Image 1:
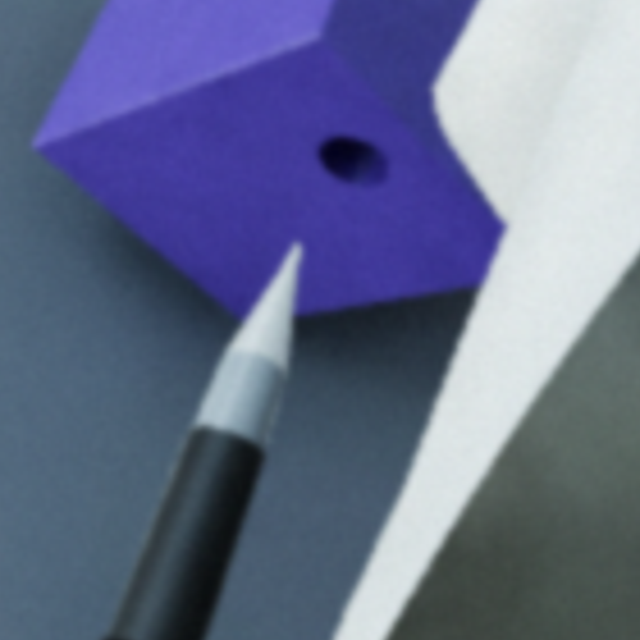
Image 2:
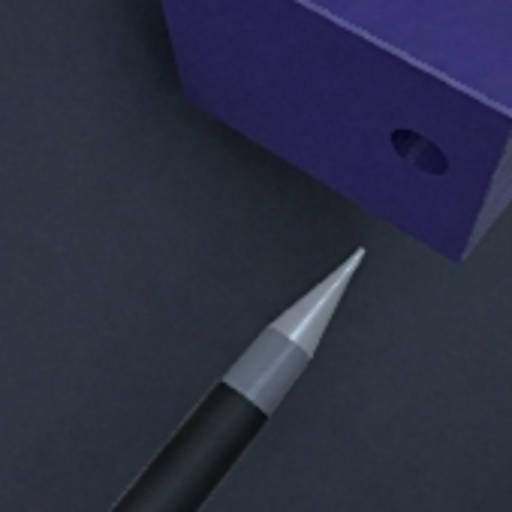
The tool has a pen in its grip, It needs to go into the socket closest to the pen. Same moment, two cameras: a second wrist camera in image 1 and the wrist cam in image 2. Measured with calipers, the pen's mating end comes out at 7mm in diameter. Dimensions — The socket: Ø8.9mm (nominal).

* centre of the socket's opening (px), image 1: (354, 162)
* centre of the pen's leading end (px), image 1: (298, 246)
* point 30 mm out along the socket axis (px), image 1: (273, 378)
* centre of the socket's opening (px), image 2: (419, 152)
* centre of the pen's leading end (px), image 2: (362, 249)
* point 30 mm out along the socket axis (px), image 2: (280, 329)
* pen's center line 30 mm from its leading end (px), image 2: (213, 437)
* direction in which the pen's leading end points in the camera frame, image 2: [0.62, -0.78, -0.01]
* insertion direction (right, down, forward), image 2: [0.62, -0.78, 0.03]
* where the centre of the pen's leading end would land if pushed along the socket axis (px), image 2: (446, 143)
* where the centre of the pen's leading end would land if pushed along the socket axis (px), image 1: (344, 125)
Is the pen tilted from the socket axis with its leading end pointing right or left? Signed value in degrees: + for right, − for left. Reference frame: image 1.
-1
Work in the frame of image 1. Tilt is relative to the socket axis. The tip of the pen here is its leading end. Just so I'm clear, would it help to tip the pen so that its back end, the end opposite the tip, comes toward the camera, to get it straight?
Yes
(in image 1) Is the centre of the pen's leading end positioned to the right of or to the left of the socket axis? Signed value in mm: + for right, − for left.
-2.6
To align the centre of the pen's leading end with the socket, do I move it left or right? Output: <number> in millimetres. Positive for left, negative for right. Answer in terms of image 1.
-2.6
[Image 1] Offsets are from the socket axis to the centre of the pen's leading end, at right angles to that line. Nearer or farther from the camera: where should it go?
farther
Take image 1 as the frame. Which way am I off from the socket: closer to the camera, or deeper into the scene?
Closer to the camera.
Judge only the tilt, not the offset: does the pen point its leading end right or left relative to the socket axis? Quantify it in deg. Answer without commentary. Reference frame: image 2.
0°
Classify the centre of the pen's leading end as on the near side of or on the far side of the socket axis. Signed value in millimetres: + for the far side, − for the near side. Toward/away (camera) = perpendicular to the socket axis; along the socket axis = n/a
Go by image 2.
-6.4
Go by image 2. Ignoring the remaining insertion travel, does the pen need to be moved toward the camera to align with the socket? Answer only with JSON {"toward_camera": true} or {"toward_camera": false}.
{"toward_camera": false}
